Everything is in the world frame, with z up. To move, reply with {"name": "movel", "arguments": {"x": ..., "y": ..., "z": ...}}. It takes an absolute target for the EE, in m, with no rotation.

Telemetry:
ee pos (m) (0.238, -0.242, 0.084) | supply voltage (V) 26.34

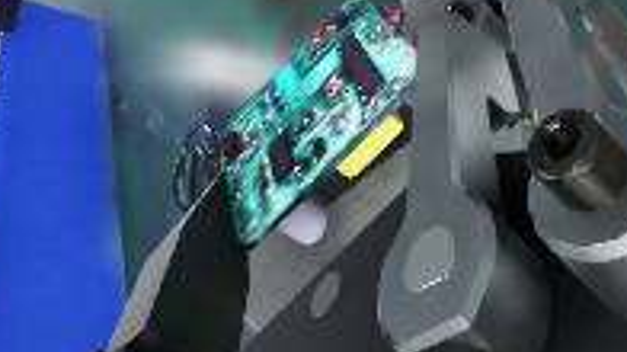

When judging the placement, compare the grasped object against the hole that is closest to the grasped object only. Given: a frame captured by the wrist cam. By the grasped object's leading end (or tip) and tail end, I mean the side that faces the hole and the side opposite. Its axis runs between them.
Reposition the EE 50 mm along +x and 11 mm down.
{"name": "movel", "arguments": {"x": 0.288, "y": -0.242, "z": 0.073}}
